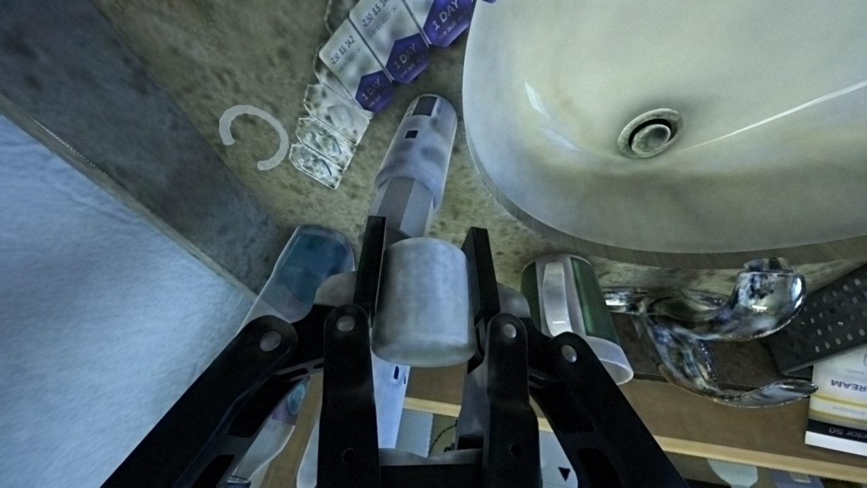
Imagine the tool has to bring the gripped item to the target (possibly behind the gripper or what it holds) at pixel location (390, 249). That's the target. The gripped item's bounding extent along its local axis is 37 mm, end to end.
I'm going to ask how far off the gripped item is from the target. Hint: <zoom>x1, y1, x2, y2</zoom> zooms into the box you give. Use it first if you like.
<zoom>320, 130, 570, 380</zoom>
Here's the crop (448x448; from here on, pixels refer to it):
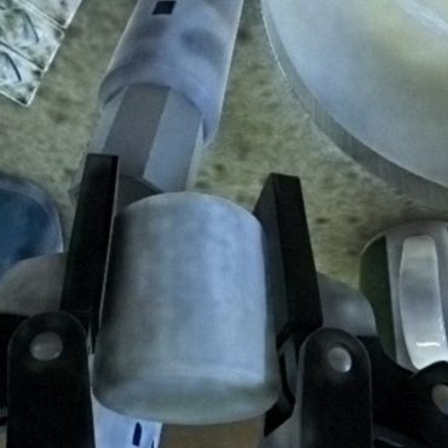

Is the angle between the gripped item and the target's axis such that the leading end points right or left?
Left

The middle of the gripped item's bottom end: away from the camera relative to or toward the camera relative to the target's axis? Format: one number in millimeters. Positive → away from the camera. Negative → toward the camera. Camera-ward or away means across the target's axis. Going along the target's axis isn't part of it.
-8.5

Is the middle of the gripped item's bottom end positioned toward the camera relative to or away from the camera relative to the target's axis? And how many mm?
Toward, 8.5 mm
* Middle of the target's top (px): x=126, y=212
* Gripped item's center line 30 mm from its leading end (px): x=183, y=368
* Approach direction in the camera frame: [0.15, -0.77, 0.62]
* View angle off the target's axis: 55 deg

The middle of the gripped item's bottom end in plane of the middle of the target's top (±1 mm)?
No
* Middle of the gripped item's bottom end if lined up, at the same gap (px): x=118, y=238
